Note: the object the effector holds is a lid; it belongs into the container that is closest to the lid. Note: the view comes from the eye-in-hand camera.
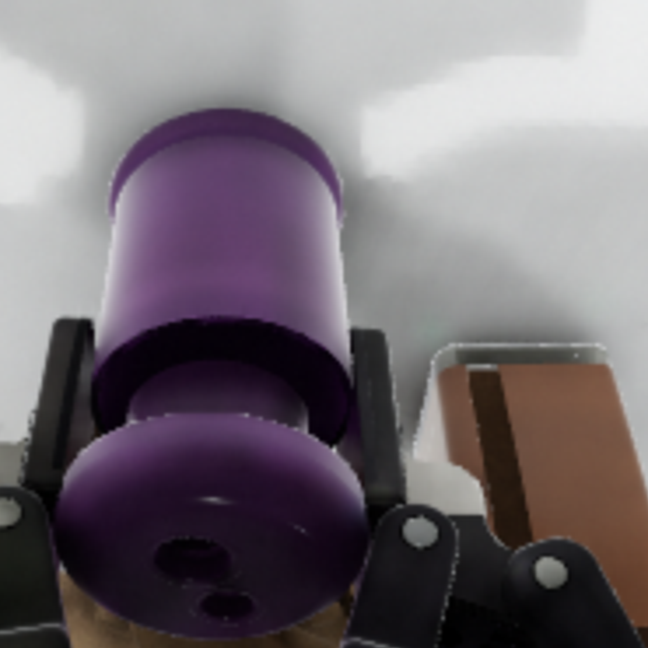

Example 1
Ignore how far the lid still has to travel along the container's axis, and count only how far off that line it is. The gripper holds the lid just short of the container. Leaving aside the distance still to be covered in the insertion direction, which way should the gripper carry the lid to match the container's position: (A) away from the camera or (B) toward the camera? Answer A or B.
B
